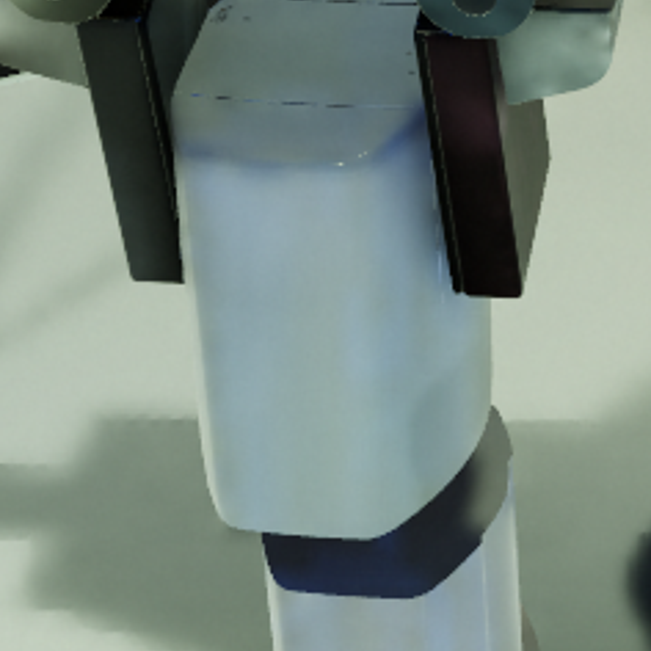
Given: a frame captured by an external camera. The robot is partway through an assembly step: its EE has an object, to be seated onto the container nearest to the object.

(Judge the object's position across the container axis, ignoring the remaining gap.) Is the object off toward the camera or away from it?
away
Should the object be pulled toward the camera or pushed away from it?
pulled
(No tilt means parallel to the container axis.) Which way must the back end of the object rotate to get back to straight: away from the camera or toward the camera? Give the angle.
Away from the camera, 2°
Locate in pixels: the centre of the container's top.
(387, 490)
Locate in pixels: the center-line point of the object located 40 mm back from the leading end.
(326, 87)
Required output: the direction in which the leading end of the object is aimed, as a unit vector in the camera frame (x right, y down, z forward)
[0.07, 0.86, 0.51]
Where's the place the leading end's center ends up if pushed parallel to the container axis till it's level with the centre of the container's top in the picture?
(353, 470)
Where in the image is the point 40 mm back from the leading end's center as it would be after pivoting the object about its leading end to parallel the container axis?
(323, 82)
